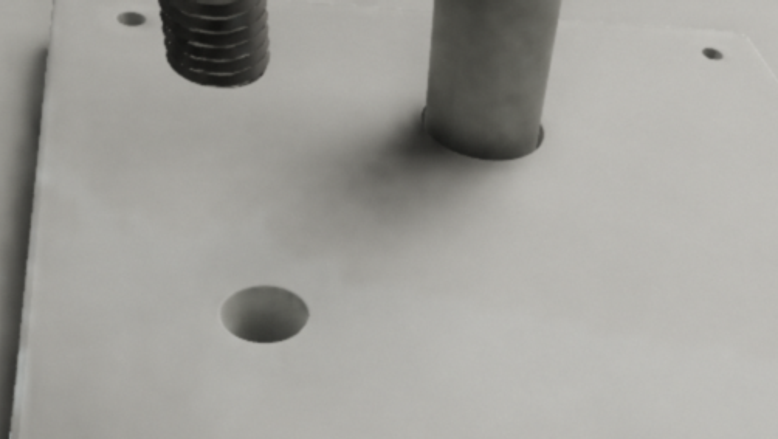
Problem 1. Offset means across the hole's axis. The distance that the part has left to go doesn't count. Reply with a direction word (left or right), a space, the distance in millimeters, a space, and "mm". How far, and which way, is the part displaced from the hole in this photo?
left 2.3 mm
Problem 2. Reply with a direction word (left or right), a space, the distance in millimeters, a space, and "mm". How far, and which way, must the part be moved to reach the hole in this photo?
right 2.3 mm
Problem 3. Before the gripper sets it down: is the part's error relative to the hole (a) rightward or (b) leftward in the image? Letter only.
b
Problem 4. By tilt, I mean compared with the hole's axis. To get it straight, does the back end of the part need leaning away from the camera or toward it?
Away from the camera
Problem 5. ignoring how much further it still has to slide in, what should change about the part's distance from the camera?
make it farther
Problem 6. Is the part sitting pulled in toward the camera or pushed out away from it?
Pulled in toward the camera, 0.9 mm.
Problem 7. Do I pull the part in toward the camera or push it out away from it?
Push it out away from the camera, 0.9 mm.
